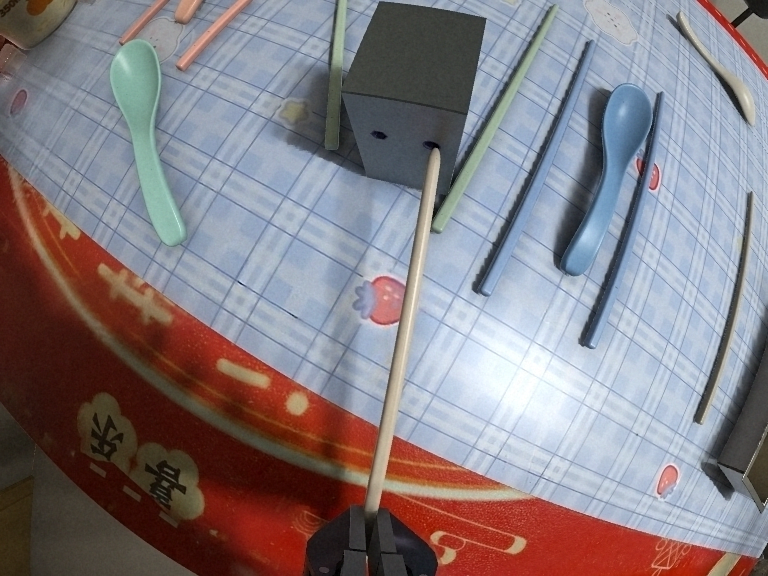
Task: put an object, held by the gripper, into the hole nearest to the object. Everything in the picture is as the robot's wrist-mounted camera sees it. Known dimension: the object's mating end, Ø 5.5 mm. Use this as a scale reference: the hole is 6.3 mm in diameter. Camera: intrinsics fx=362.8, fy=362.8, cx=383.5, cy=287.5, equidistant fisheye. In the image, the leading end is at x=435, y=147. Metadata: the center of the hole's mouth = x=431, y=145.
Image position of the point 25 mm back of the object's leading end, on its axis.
x=426, y=207
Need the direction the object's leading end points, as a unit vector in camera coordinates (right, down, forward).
[0.17, -0.98, -0.04]
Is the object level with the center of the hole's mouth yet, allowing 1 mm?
yes
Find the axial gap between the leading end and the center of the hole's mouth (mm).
0.3
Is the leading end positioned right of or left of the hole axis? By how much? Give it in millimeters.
1.7 mm right
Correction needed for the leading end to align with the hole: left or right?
left
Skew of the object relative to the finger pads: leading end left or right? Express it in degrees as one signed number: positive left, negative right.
0
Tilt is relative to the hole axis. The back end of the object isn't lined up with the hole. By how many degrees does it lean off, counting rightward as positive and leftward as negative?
+5°
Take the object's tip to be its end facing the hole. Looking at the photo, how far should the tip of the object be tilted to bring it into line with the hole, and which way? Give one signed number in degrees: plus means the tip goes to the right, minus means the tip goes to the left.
5°
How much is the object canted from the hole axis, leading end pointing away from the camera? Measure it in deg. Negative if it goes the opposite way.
-7
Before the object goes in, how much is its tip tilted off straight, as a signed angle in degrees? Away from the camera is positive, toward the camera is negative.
-7°
